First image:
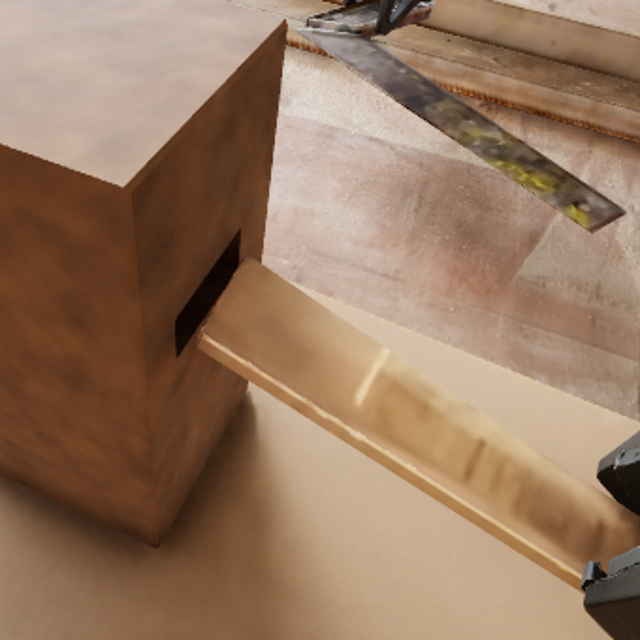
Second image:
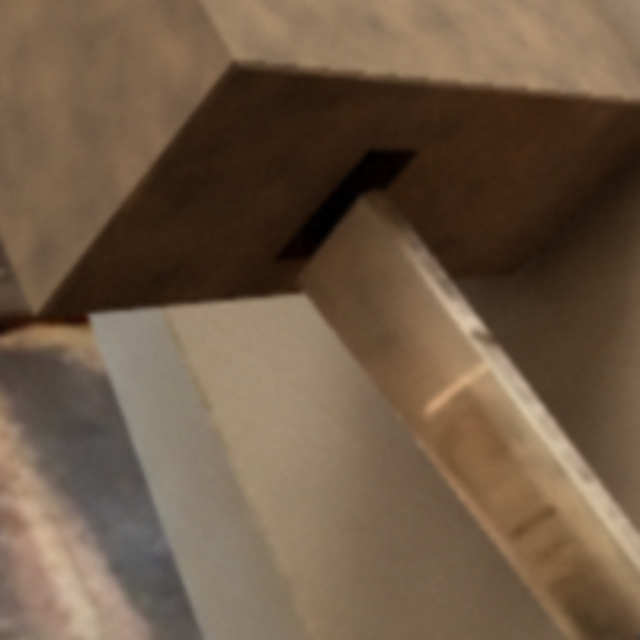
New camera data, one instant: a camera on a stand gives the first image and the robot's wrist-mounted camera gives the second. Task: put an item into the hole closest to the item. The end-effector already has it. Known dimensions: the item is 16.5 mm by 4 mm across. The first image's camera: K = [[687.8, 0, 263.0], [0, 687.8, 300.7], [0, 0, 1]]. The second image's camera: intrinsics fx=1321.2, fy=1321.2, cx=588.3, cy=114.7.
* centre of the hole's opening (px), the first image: x=209, y=291
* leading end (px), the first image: x=217, y=294
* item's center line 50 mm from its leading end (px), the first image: x=515, y=484
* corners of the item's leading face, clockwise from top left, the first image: x=246, y=252, x=239, y=267, x=185, y=339, x=191, y=324
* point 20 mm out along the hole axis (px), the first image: x=335, y=338
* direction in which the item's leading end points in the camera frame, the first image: [-0.84, -0.54, 0.04]
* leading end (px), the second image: x=333, y=227
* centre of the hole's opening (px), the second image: x=346, y=205
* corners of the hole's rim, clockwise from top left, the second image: x=370, y=148, x=420, y=149, x=324, y=257, x=272, y=260
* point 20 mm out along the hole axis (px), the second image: x=423, y=336
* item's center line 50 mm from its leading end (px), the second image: x=590, y=559
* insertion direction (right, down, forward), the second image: [-0.53, -0.75, 0.40]
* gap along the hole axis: 2.0 mm
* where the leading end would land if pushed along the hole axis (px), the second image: x=326, y=214
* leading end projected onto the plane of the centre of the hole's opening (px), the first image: x=204, y=289
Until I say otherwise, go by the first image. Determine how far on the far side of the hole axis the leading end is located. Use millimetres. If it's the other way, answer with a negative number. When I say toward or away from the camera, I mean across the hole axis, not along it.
-2.7
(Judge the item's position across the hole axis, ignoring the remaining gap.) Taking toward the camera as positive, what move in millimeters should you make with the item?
-2.7 mm
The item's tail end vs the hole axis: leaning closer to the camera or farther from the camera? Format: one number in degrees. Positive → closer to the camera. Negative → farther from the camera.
-10
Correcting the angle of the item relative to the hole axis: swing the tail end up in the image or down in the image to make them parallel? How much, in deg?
up, 12°
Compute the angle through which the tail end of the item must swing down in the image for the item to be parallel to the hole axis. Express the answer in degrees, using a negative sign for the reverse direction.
-12
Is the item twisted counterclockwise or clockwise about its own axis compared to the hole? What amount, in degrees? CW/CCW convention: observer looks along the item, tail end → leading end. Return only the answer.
counterclockwise, 2°
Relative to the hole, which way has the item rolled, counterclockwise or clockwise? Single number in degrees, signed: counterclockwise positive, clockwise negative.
2
